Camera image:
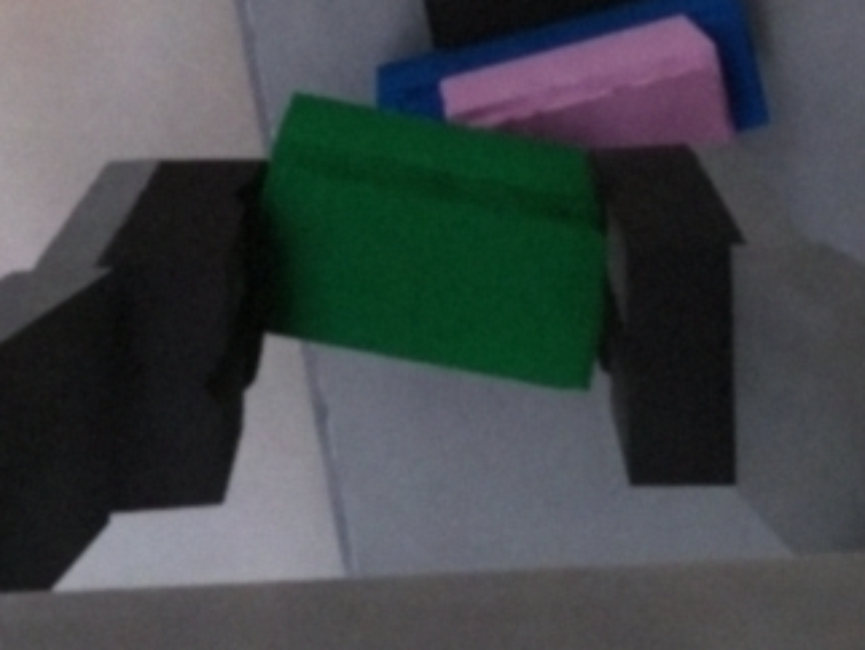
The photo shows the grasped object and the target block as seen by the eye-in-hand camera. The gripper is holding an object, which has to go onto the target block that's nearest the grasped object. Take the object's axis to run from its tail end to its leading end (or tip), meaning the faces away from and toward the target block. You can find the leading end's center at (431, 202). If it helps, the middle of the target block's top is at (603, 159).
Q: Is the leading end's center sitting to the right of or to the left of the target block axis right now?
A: Left
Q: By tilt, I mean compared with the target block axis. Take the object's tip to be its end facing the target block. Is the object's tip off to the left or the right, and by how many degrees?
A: The right, 4°
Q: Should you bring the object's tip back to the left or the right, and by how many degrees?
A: The left, 4°
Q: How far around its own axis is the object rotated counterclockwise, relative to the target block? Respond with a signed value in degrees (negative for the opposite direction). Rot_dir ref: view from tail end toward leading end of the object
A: -24
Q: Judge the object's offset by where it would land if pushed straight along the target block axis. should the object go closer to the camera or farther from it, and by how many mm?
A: farther from the camera, 6 mm
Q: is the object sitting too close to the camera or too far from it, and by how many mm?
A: too close to the camera, 6 mm
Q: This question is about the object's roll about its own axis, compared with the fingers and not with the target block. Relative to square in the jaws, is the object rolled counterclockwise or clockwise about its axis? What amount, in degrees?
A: Clockwise, 12°
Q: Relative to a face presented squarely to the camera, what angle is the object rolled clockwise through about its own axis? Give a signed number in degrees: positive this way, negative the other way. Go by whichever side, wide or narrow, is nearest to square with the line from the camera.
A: 12
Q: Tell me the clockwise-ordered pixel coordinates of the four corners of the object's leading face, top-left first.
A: (292, 91), (600, 151), (571, 315), (256, 255)
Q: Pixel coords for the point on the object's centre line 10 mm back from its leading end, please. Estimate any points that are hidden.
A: (431, 268)
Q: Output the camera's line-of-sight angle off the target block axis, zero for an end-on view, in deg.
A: 30°
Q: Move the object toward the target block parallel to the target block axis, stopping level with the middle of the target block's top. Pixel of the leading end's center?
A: (427, 168)
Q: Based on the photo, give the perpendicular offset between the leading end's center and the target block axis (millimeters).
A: 20 mm
